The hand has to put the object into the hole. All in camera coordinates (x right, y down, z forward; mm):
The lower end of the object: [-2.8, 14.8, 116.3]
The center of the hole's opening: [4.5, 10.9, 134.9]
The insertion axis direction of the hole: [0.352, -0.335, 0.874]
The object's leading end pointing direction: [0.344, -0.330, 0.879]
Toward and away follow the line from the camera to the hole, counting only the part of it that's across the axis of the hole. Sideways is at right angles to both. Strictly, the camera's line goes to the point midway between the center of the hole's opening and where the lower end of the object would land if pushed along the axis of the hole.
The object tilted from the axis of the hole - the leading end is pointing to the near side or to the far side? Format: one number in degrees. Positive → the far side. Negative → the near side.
+1
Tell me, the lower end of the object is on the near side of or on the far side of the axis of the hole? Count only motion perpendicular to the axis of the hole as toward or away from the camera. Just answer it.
near side
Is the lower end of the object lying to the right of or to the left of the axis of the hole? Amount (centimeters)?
0.19 cm left
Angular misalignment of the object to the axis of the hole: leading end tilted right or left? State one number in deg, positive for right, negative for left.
0
